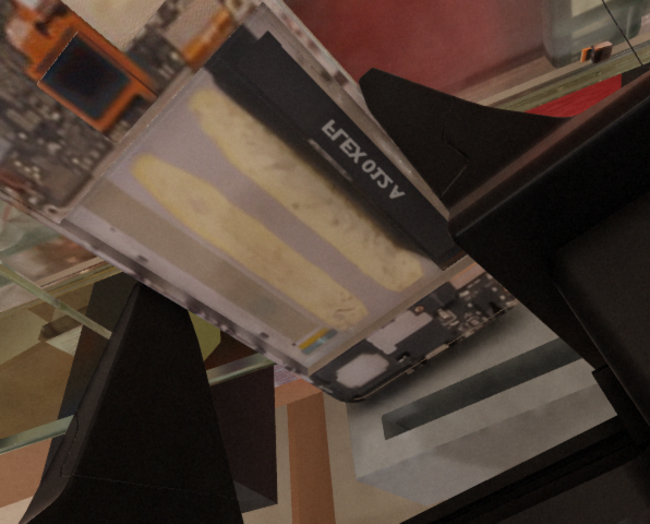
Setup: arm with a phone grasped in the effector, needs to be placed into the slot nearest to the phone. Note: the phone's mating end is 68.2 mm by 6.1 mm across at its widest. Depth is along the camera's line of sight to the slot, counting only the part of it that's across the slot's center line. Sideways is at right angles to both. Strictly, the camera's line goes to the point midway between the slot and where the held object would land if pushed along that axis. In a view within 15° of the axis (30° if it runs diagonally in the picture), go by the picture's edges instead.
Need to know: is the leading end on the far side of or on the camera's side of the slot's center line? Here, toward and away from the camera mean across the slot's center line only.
Far side

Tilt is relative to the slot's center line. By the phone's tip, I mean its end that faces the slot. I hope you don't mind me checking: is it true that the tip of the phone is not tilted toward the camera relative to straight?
No

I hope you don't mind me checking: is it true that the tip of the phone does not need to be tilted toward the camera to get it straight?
Yes
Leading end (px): [436, 348]
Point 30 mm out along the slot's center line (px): [433, 345]
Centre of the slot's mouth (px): [483, 384]
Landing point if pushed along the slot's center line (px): [449, 358]
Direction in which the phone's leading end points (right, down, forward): [0.66, 0.54, 0.52]
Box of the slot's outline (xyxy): [380, 321, 610, 440]
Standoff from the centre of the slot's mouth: 8.3 mm

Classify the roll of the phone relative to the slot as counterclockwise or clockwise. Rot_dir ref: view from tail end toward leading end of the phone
Counterclockwise

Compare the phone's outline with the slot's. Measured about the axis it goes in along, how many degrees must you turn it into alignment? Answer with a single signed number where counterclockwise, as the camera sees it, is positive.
-5 degrees
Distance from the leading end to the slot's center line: 14.5 mm
